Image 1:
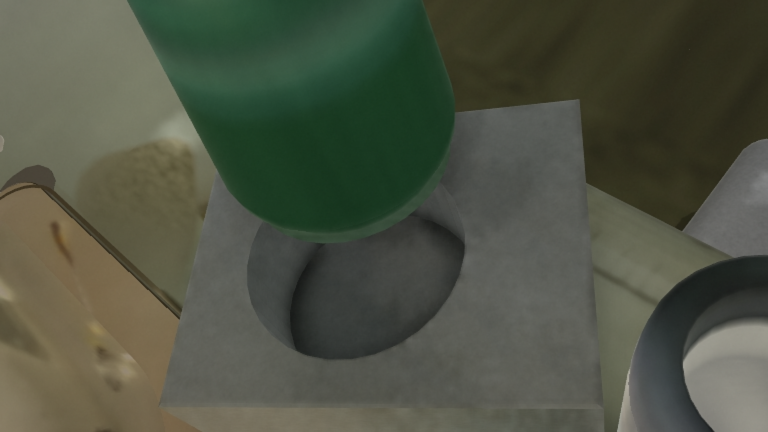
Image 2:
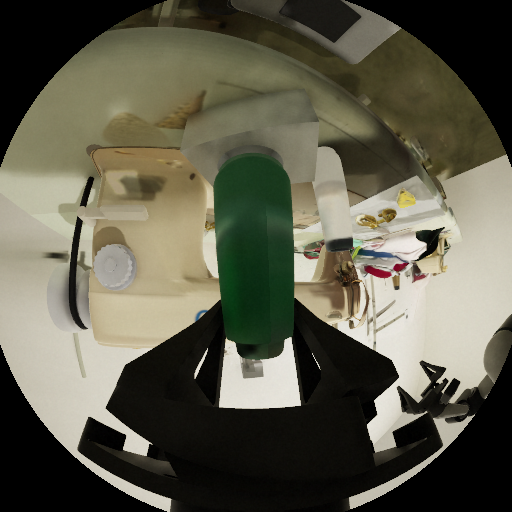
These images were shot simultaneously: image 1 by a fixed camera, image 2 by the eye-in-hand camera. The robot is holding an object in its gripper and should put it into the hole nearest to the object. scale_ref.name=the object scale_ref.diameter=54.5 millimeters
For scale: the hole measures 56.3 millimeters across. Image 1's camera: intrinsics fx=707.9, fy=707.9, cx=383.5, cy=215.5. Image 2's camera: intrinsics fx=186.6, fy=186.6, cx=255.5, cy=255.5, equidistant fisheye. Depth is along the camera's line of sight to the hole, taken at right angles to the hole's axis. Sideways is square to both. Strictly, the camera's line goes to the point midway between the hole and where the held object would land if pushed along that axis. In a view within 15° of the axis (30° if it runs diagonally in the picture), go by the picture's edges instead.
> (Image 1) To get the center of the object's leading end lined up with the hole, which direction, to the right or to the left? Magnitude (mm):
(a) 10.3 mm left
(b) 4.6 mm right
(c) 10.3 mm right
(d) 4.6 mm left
a

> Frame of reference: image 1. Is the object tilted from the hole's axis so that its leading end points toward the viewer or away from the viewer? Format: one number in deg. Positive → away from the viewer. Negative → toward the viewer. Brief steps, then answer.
Leading end at [347, 156]
30 mm back along its center line: [306, 60]
If it were straight, that would be at [302, 69]
The difference has a component of 6.6 px away from the viewer
At about 3.39 px/mm, that's 6.6 / 3.39 = 1.9 mm
Its rear end leans asin(1.9 / 30) = 4° that way, so its leading end points toward the viewer
Answer: -4

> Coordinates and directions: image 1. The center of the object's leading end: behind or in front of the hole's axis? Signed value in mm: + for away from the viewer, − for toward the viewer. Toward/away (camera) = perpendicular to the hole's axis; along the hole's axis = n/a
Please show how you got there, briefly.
Image 1: leading end at [347, 156], hole at [352, 250]
Image 2: leading end at [251, 175], hole at [250, 167]
Let g be the gap along the axis, d the offset away from image 1's camera, and s the offset to the right in image 1
s ≈ 10.3 mm
In image 1 it looks 19.2 mm out along the axis: 0.56 g + 0.83 d - 0.04 s = 19.2
In image 2 it looks 6.8 mm out along the axis: 0.8 g - 0.44 d - 0.41 s = 6.8
Solving: g = 19.5 mm, d = 10.5 mm
Answer: 10.5
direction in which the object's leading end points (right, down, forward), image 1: [0.24, 0.58, 0.78]
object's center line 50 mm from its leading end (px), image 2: [254, 238]
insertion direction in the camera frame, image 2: [-0.06, -0.98, 0.17]
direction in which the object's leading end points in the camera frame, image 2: [-0.05, -0.97, 0.25]
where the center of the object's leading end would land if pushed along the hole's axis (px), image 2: [250, 156]
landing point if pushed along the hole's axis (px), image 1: [371, 201]
